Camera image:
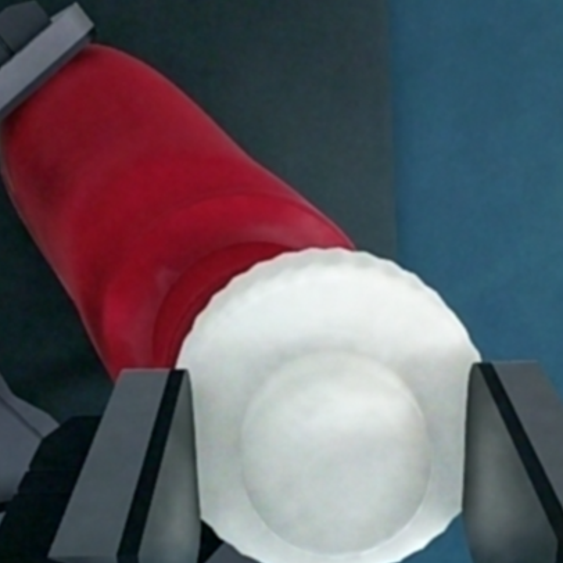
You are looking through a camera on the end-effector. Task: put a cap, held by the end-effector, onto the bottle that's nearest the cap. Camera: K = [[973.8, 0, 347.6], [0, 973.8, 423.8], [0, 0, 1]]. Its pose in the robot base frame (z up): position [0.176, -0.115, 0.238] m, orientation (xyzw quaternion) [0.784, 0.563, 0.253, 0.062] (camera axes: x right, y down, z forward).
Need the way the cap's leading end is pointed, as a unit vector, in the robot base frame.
[0.21, 0.22, -0.95]
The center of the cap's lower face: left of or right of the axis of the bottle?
Right
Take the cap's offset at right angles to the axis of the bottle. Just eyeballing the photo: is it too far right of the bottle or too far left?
It's too far right.
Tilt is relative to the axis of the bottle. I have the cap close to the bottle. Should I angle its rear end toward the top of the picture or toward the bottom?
Bottom
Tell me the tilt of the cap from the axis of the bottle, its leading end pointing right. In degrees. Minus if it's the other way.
15
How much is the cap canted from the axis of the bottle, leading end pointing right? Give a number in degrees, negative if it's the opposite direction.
15
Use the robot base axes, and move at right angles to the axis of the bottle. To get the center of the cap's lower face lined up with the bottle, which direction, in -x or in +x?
-x
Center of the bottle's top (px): (274, 367)
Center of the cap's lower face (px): (326, 400)
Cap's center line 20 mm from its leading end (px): (334, 445)
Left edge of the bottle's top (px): (164, 380)
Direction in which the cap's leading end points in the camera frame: [-0.06, -0.26, 0.96]
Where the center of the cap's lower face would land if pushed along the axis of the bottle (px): (298, 367)
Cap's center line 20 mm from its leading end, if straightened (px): (382, 466)
